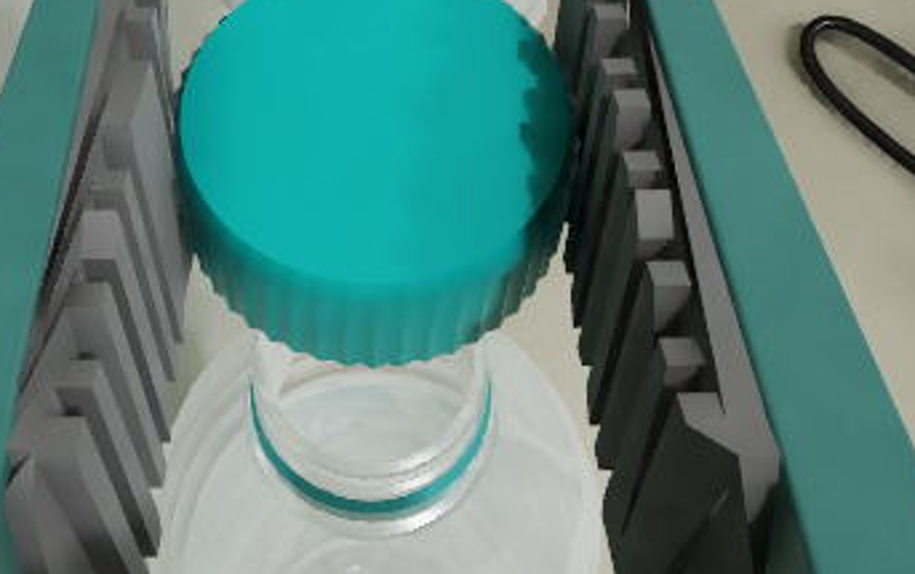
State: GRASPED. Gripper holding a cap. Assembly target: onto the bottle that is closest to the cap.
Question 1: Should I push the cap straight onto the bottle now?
Not yet. Move the cap 0.6 mm left and 1.8 mm farther from the camera. Then push it straight on.
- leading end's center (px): (373, 186)
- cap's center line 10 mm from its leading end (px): (373, 120)
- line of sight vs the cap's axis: 30°
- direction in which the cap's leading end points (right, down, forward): [0.02, 0.57, 0.82]
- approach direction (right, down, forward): [0.02, 0.57, 0.82]
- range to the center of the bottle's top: 13.4 cm
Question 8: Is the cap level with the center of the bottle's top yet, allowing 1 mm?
no
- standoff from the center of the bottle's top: 42.3 mm
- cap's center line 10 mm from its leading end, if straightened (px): (373, 121)
